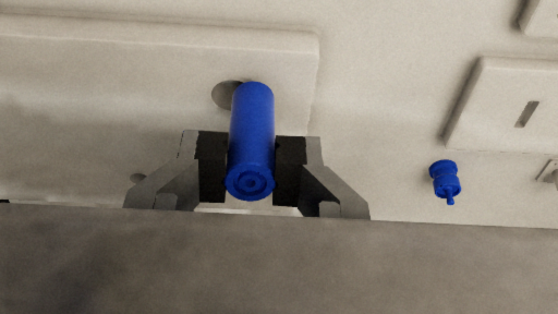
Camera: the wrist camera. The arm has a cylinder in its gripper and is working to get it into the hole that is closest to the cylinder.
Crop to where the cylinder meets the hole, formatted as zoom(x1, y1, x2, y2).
zoom(130, 0, 380, 250)
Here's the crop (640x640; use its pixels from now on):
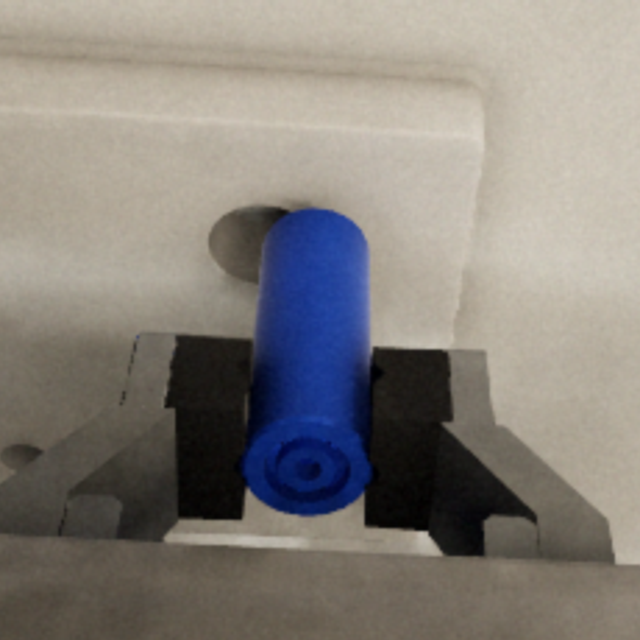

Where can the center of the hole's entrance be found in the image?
(263,246)

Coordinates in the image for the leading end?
(315,253)

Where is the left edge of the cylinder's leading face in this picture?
(261,249)

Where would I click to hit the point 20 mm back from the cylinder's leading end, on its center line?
(312,331)

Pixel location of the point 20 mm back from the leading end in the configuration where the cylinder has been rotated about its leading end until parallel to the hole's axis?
(311,355)

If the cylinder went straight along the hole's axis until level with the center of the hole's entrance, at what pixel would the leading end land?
(316,230)

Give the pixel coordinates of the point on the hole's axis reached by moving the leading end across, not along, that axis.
(262,269)

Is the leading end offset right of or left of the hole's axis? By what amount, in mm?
8 mm right

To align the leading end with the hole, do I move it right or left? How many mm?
8 mm left

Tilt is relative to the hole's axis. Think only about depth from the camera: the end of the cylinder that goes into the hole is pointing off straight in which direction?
Away from the camera

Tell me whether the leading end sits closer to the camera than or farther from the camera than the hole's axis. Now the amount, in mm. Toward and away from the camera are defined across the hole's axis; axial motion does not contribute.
4 mm closer

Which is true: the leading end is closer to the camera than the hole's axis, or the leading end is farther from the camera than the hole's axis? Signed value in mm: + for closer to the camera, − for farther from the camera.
4

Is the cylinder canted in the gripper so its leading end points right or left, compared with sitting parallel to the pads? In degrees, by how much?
1° left
